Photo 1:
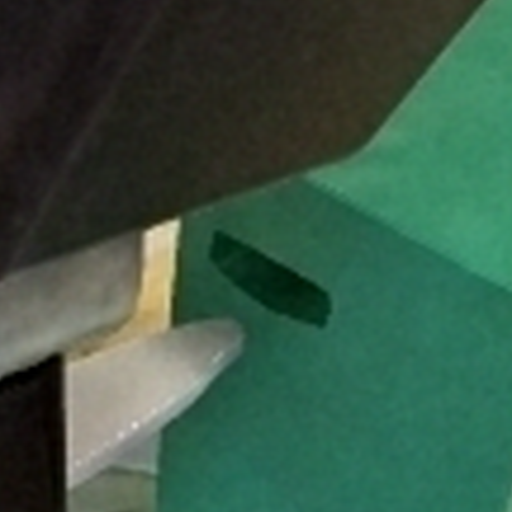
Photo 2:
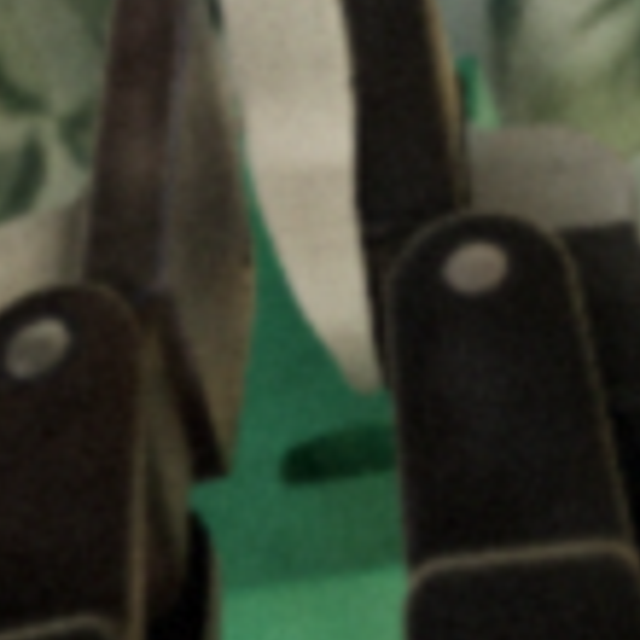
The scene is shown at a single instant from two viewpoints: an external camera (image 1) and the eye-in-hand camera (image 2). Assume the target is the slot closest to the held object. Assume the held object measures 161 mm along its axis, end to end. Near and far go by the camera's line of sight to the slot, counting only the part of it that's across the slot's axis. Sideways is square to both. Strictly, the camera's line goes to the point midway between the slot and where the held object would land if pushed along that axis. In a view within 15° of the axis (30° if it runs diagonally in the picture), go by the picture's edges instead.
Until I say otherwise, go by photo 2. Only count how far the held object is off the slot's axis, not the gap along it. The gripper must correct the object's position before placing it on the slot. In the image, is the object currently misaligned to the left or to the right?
To the right
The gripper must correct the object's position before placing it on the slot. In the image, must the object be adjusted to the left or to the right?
To the left
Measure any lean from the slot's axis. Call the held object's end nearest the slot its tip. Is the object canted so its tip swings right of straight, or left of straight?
Left
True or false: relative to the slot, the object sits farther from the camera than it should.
True
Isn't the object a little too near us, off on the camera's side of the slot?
No
